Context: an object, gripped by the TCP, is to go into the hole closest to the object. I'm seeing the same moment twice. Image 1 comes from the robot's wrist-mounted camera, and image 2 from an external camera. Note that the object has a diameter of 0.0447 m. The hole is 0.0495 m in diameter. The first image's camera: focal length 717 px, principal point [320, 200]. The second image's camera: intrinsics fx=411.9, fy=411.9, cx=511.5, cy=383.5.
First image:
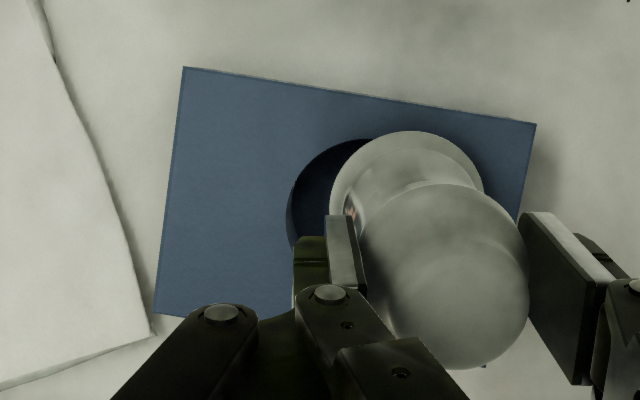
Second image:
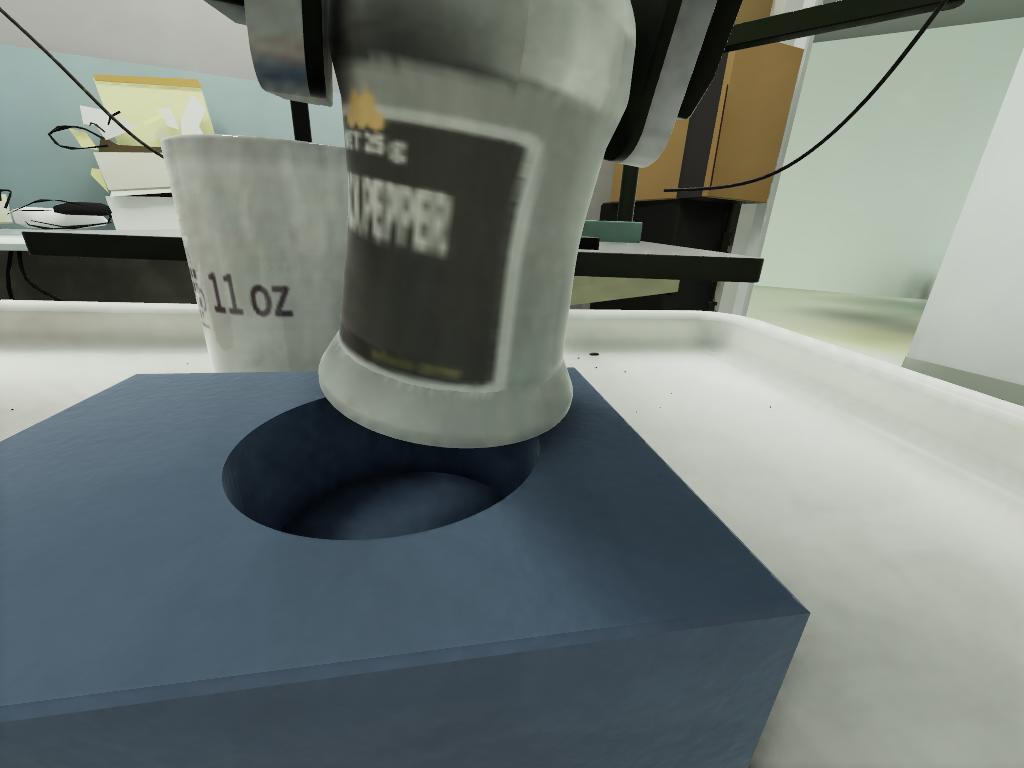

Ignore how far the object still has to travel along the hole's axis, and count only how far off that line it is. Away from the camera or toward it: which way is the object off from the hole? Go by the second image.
away

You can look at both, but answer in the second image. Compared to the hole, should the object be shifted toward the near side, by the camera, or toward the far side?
Toward the near side, 7.1 mm.

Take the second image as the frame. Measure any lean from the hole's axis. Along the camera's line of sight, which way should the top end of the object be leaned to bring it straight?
Away from the camera

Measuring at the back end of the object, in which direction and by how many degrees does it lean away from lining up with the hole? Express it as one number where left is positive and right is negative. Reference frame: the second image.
-5°
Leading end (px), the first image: [406, 206]
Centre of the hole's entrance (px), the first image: [367, 220]
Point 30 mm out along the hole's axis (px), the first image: [370, 242]
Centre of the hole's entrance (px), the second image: [395, 437]
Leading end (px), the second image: [451, 378]
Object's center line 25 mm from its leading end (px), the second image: [466, 238]
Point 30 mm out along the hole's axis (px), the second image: [383, 255]
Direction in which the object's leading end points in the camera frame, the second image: [-0.16, 0.88, 0.44]
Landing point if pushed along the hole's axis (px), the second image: [452, 416]
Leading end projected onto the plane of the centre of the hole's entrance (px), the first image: [404, 201]
